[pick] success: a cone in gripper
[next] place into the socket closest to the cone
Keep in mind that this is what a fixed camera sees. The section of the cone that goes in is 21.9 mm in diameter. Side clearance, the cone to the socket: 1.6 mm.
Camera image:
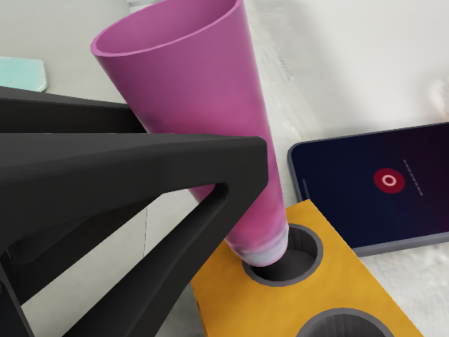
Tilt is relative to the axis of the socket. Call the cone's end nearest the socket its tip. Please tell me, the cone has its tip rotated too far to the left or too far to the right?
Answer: Too far to the right.
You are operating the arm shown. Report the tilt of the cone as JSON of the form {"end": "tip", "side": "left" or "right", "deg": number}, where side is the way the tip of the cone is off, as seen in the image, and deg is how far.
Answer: {"end": "tip", "side": "right", "deg": 6.8}
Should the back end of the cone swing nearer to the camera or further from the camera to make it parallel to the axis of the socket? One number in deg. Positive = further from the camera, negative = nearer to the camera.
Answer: +6.0
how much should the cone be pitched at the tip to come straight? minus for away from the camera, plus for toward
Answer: +6.0°
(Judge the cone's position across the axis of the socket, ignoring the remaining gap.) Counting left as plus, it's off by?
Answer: 5.7 mm
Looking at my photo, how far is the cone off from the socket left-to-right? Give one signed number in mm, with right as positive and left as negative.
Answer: -5.7 mm
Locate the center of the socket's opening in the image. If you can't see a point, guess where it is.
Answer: [282, 252]
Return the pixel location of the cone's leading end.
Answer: [264, 245]
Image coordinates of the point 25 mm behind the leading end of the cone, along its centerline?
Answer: [243, 196]
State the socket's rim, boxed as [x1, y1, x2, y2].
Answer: [247, 227, 317, 281]
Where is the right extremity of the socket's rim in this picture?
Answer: [316, 244]
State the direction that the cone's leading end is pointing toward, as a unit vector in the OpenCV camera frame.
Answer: [0.24, 0.79, 0.56]
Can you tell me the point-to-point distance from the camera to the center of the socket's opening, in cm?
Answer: 14.8 cm
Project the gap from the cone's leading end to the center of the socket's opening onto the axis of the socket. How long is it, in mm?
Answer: 4.5 mm
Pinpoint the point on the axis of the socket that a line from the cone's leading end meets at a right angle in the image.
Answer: [280, 243]
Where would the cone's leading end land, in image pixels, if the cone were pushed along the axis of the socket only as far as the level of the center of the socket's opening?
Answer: [266, 254]
